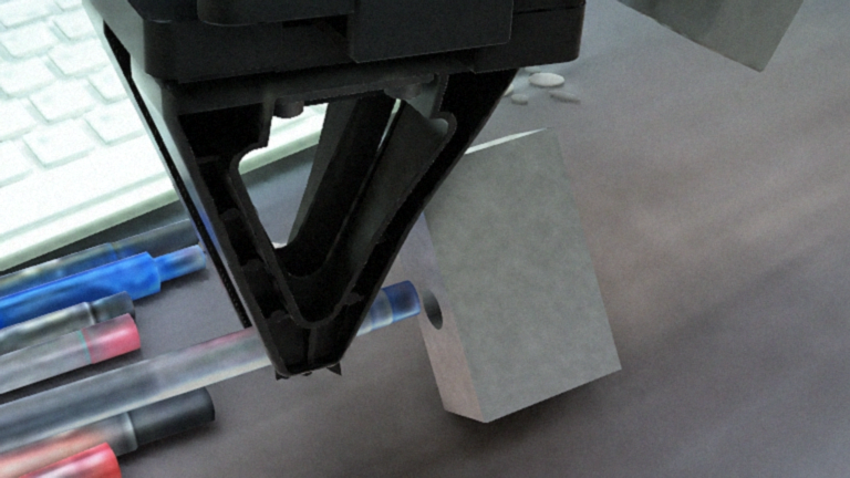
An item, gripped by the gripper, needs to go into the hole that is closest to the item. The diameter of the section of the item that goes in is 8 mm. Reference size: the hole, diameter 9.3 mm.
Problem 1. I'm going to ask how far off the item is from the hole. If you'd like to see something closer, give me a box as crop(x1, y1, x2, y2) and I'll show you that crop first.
crop(340, 240, 480, 380)
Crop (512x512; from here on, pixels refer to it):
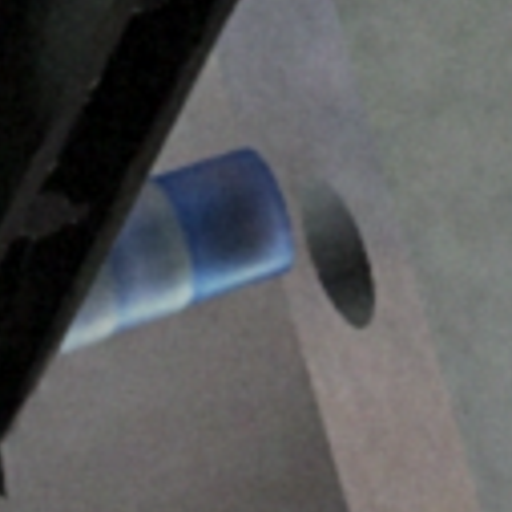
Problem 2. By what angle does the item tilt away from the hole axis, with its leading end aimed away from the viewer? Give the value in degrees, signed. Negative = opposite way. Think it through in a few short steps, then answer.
If it were straight, the item would be seen about 71° from end-on
It's seen about 70° from end-on
Its rear end leans 71 - 70 = 1° toward the viewer, so its leading end points away from the viewer
Answer: 1
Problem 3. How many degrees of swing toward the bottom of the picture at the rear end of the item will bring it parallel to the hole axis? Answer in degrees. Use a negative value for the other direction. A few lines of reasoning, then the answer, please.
Leading end at x=271, y=208
10 mm back along its center line: x=113, y=259
If it were straight, that would be at x=113, y=264
The difference has a component of 4.7 px toward the top of the picture
At about 17.86 px/mm, that's 4.7 / 17.86 = 0.3 mm
Its rear end leans asin(0.3 / 10) = 2° that way, so its leading end points toward the bottom of the picture
Answer: 2
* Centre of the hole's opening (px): x=336, y=251
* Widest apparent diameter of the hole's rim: 162 px
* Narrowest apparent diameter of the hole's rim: 54 px
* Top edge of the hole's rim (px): x=309, y=174
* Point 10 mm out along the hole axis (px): x=180, y=307
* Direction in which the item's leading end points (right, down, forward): [0.89, -0.27, 0.37]
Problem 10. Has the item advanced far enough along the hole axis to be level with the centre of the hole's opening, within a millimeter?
No
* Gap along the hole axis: 3.1 mm
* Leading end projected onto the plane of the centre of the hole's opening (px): x=319, y=191
